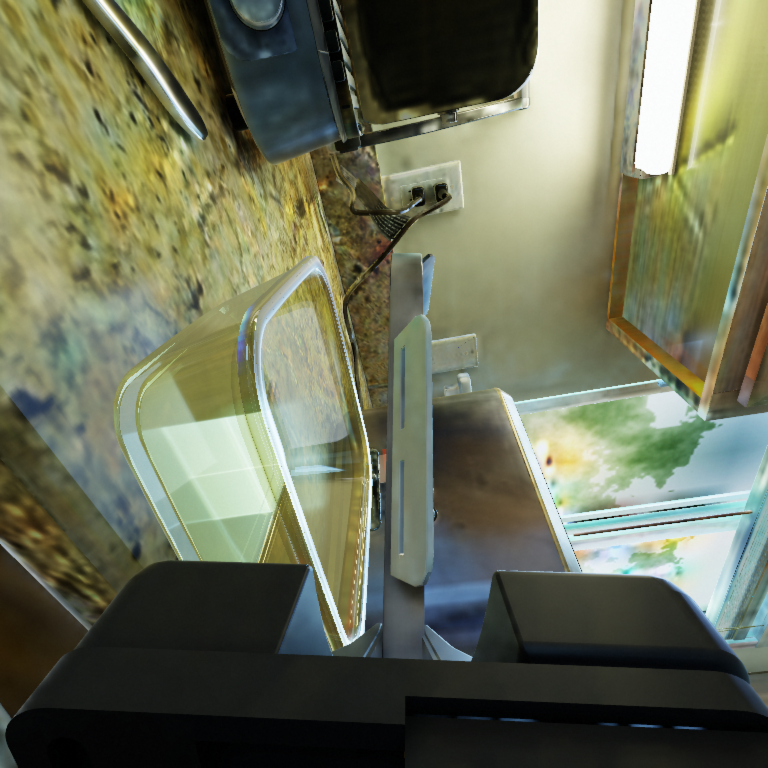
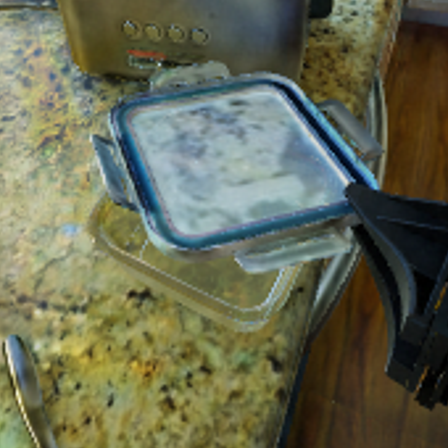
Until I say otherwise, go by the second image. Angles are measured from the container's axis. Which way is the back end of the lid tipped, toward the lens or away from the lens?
Away from the lens
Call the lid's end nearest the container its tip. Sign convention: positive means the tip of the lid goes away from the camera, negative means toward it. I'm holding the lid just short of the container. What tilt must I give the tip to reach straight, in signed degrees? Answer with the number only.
8
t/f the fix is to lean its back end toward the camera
true
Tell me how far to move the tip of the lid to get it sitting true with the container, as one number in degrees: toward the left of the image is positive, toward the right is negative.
-7°
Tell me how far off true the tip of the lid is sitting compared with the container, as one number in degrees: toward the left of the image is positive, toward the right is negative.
7°
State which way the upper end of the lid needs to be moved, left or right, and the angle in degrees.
Left, 7 degrees
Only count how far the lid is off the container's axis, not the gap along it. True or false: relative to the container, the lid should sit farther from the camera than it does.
False
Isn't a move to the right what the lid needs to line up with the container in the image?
No
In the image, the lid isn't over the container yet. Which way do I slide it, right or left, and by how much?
Left, 17.8 mm
